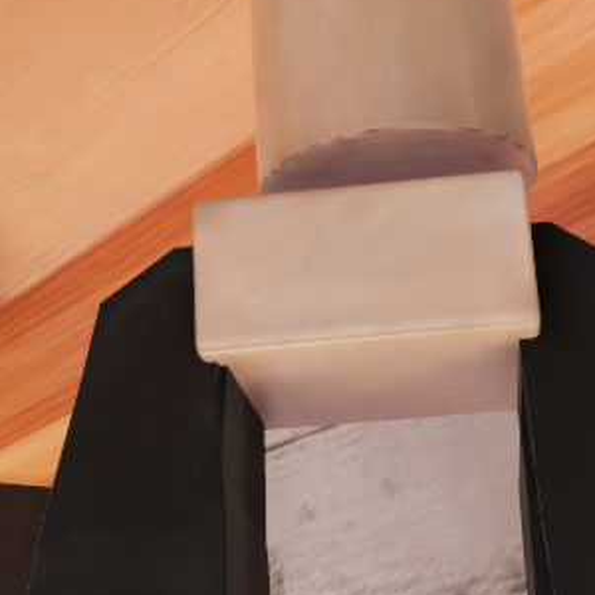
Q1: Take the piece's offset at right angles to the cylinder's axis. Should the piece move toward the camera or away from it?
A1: away
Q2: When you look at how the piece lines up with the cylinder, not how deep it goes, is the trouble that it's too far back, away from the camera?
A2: No
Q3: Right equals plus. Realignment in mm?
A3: 3 mm
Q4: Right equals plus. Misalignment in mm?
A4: -3 mm
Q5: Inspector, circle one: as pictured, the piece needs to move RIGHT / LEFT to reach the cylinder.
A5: Right
